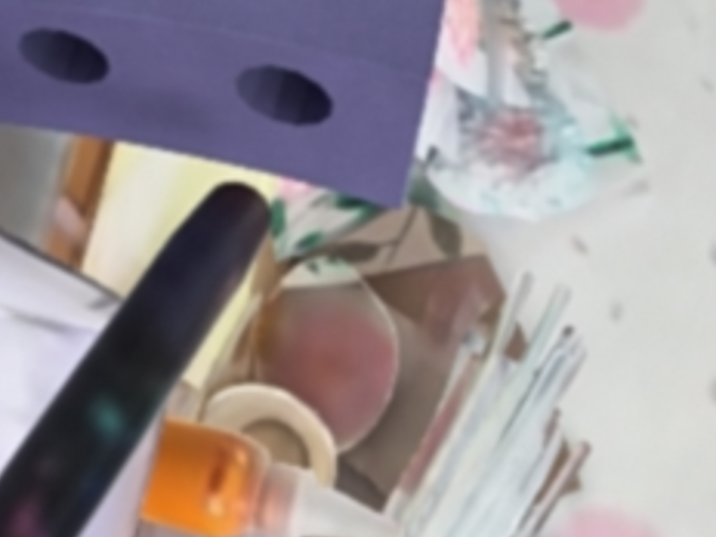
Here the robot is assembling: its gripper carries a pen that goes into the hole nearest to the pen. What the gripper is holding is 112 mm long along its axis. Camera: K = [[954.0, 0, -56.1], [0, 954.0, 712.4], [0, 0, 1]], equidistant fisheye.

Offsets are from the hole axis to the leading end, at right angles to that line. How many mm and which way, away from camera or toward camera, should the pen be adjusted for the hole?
3.6 mm toward the camera.
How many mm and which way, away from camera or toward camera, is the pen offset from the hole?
3.6 mm away from the camera.
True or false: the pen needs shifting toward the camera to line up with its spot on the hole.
True
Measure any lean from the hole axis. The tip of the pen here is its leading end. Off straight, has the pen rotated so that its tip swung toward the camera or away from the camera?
Away from the camera
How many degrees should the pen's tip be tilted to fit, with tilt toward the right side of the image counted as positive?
-13°
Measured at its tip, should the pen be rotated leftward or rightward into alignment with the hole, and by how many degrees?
Leftward, 13°
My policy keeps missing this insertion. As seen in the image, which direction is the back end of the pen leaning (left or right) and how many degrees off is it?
Left, 13 degrees
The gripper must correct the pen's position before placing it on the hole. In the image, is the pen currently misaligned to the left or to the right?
To the left
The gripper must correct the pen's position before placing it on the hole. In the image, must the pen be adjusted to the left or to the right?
To the right
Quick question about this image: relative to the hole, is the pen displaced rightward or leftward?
It's displaced leftward.
